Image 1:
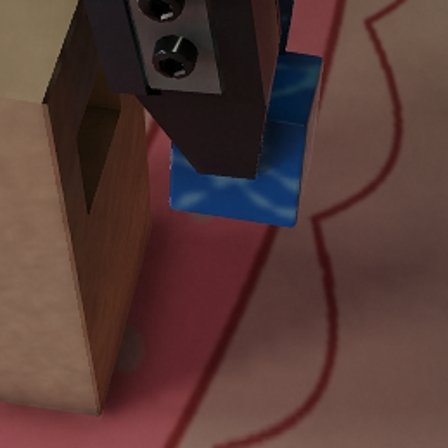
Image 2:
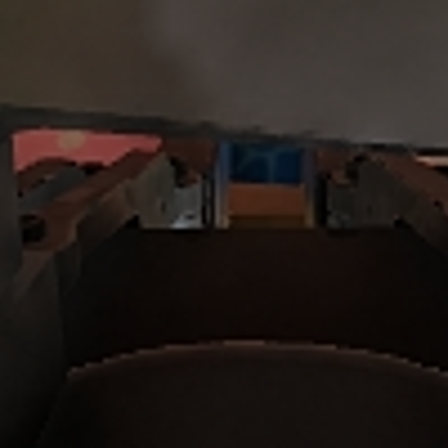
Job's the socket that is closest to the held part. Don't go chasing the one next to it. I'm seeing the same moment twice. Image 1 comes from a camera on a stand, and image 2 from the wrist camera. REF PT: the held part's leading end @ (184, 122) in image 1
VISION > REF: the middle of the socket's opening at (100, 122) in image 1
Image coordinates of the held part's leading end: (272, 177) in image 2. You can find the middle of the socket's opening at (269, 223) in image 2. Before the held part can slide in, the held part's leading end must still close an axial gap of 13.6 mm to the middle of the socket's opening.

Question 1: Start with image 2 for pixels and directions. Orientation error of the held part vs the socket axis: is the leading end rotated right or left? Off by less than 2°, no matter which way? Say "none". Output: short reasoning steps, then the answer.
Leading end at (272, 177)
10 mm back along its center line: (272, 138)
If it were straight, that would be at (272, 138)
The difference has a component of 0.2 px right
At about 3.93 px/mm, that's 0.2 / 3.93 = 0.1 mm
Its back end leans asin(0.1 / 10) = 1° that way, so its leading end points left
Final answer: none
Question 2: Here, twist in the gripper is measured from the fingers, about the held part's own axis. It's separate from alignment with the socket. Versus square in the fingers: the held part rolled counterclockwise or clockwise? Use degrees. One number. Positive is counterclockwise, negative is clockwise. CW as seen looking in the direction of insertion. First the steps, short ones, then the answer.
Across its leading end, its midline runs from (235, 174) to (309, 179)
Square in the fingers, that would run from (233, 177) to (310, 177)
So it's rolled about 17° clockwise
Final answer: -17
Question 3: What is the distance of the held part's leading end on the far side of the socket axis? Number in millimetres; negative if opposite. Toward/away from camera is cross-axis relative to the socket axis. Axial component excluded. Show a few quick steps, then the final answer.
Image 2: leading end at (272, 177), socket at (269, 223)
Image 1: leading end at (184, 122), socket at (100, 122)
Let g be the gap along the axis, d the offset away from image 2's camera, and s the offset to the right in image 2
s ≈ 0.5 mm
In image 2 it looks 12.1 mm out along the axis: 0.97 g + 0.25 d = 12.1
In image 1 it looks -2.1 mm across the axis (down is positive): 0.59 d + 0.81 s = -2.1
Solving: g = 13.6 mm, d = -4.2 mm
Final answer: -4.2
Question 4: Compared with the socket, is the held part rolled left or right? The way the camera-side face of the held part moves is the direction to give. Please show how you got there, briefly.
Across its leading end, its midline runs from (235, 174) to (309, 179)
Matched to the socket, that would run from (233, 177) to (310, 177)
So it's rolled about 18° left
Final answer: left
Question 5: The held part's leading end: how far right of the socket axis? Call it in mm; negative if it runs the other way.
0.5
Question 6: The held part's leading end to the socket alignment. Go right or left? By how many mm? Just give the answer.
left, 0.5 mm
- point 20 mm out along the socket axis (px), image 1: (224, 142)
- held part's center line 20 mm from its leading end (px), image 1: (310, 141)
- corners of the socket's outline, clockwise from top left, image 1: (113, 24), (121, 109), (88, 217), (75, 137)
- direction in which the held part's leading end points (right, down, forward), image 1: [-0.99, -0.15, -0.01]
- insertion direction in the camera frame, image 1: [-0.99, -0.16, -0.03]
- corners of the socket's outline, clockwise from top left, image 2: (230, 214), (308, 214), (314, 234), (226, 234)
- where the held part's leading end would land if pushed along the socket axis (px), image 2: (271, 228)
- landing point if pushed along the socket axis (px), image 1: (97, 108)
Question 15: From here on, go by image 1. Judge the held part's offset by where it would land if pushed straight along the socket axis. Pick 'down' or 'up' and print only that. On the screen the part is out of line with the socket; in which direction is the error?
up
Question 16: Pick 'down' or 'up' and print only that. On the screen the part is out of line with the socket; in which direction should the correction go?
down
